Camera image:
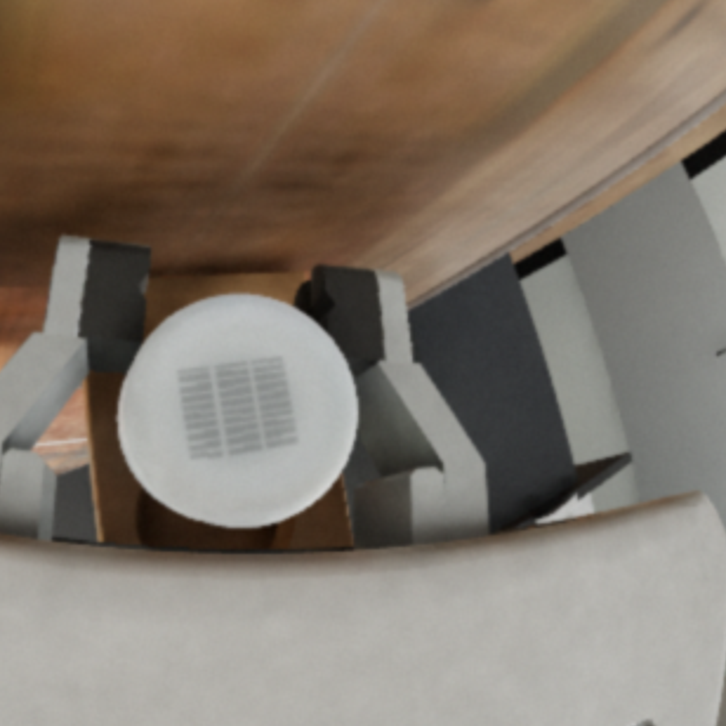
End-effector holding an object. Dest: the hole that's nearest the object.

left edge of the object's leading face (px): (117, 415)
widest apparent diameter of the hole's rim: 160 px
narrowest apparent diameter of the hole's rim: 156 px
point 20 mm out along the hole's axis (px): (244, 519)
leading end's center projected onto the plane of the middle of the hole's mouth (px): (182, 439)
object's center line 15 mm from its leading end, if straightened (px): (248, 405)
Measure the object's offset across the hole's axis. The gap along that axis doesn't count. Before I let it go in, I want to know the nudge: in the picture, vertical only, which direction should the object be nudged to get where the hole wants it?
Down
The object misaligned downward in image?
No
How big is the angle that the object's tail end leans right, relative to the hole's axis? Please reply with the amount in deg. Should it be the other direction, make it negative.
-3
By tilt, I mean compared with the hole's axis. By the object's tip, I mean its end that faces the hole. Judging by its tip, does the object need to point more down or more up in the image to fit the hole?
down
